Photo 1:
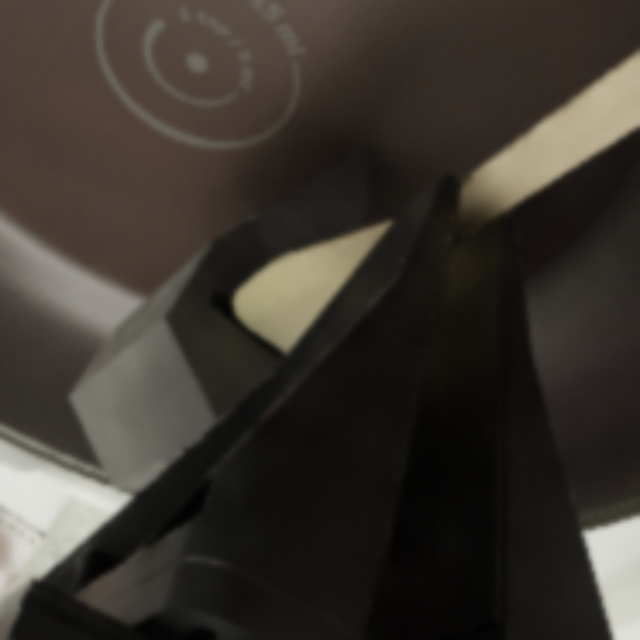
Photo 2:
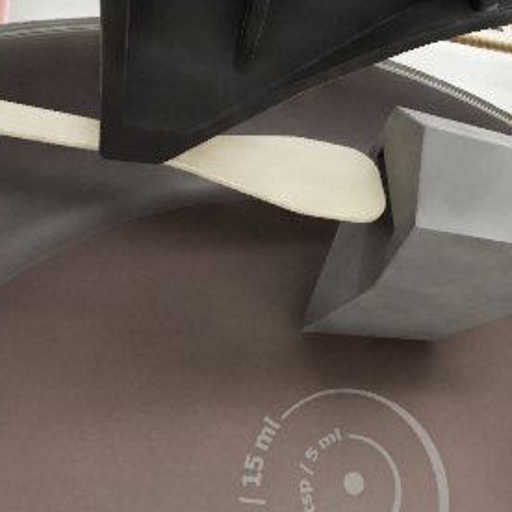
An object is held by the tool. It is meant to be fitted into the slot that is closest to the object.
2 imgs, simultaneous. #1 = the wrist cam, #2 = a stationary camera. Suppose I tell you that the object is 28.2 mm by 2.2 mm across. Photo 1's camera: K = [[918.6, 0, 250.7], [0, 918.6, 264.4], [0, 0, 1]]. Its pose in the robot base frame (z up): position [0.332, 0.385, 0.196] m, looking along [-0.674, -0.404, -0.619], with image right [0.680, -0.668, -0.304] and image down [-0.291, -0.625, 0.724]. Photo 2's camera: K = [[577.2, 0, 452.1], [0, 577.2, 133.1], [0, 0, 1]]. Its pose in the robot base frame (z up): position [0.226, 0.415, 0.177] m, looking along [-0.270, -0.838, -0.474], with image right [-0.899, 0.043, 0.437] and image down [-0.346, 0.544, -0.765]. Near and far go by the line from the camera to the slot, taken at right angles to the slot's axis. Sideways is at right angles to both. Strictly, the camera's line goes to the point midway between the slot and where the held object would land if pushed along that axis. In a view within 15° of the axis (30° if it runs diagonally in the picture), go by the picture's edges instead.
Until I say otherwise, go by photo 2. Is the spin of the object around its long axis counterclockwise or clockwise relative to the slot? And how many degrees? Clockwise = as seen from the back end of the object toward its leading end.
counterclockwise, 7 degrees
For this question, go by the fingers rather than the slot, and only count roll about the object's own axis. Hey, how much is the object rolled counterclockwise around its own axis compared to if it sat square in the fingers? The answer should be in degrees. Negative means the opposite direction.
-1
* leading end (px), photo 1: x=271, y=339
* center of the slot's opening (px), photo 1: x=266, y=339
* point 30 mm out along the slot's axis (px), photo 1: x=349, y=283
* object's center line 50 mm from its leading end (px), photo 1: x=423, y=236
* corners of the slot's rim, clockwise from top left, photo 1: x=216, y=288, x=321, y=374, x=314, y=388, x=208, y=302
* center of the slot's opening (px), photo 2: x=385, y=190
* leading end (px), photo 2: x=381, y=188
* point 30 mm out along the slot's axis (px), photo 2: x=272, y=168
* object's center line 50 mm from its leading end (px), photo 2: x=181, y=150
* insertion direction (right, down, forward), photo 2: [0.87, 0.22, 0.44]
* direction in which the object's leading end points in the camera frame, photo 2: [0.87, 0.21, 0.44]
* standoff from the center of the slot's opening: 0.9 mm
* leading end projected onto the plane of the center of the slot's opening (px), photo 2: x=384, y=188
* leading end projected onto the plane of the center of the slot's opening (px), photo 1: x=269, y=341
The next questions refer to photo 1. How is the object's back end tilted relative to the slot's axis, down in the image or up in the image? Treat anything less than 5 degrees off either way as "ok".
ok
